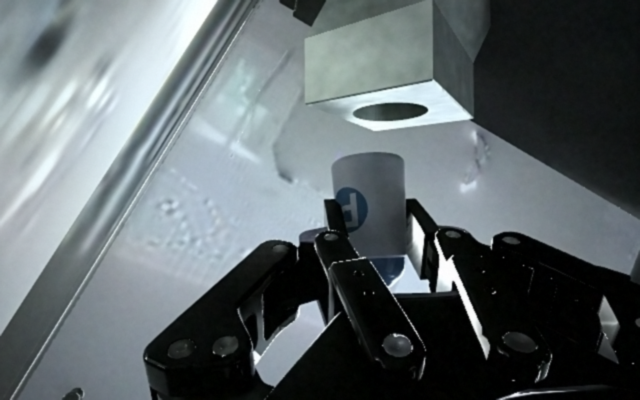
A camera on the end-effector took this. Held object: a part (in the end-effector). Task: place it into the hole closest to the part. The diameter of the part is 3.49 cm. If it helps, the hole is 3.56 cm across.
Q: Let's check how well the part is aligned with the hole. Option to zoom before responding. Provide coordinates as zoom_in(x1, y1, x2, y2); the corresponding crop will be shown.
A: zoom_in(250, 40, 510, 300)
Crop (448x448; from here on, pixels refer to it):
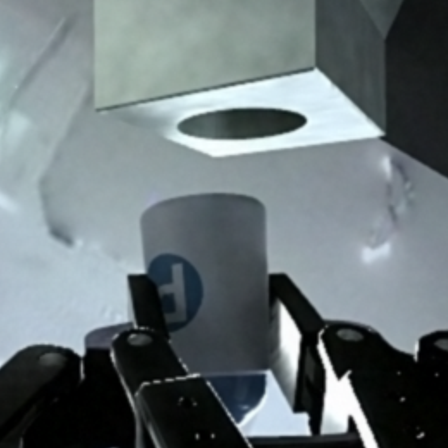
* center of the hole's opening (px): [240, 125]
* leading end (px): [201, 208]
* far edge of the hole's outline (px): [238, 139]
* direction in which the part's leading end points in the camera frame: [-0.04, -0.99, 0.16]
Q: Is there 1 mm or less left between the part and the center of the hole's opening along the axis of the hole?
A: no
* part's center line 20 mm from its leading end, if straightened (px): [201, 280]
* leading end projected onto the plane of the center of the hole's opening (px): [201, 124]
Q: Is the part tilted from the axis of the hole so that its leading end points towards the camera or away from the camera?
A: away
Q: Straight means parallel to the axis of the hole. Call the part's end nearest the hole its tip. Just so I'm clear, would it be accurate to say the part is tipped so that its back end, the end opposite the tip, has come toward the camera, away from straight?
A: Yes
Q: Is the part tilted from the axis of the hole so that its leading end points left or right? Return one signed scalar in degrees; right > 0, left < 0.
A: -4
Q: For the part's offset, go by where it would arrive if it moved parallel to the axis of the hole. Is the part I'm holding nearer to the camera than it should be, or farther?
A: It's nearer than it should be.
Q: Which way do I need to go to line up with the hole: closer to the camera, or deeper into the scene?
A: Deeper into the scene.
